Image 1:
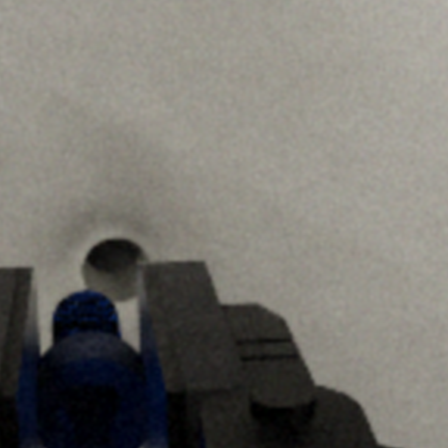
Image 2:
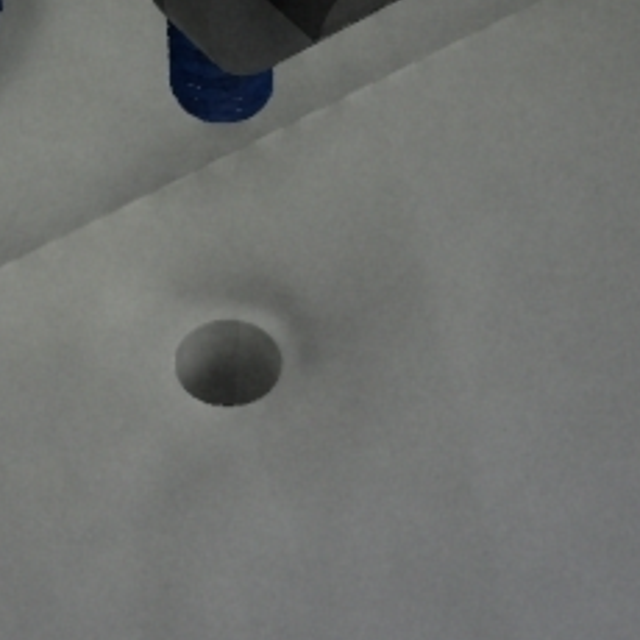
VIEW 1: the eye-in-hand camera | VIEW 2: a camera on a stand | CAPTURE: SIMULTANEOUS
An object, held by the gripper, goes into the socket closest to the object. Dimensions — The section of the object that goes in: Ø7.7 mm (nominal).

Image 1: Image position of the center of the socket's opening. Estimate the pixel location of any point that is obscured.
(116, 271)
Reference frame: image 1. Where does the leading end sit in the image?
(85, 321)
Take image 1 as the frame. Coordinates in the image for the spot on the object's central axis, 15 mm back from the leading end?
(89, 371)
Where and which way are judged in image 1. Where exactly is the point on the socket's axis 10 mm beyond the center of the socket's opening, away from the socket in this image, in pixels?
(120, 294)
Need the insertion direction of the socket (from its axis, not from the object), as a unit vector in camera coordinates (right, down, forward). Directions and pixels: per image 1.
[-0.06, -0.36, 0.93]
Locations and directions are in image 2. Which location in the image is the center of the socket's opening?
(227, 361)
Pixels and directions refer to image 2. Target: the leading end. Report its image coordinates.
(221, 86)
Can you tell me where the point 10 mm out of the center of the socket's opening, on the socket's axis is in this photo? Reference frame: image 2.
(227, 289)
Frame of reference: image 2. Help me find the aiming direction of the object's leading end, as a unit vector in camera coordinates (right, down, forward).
[0.10, 0.59, 0.80]
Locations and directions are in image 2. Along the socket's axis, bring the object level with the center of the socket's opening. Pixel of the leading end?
(222, 307)
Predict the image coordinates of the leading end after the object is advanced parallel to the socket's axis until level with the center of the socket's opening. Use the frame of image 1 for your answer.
(78, 251)
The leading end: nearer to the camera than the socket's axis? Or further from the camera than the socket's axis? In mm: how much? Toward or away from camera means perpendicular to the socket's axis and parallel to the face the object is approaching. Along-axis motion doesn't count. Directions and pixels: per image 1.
3.4 mm nearer
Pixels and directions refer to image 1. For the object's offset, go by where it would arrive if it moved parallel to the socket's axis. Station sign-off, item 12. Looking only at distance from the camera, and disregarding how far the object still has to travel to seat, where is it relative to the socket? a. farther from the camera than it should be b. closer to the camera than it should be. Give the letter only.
b
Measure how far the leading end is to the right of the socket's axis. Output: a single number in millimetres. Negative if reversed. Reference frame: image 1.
-4.7
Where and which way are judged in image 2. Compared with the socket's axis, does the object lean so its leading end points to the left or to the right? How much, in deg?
0.5 degrees right
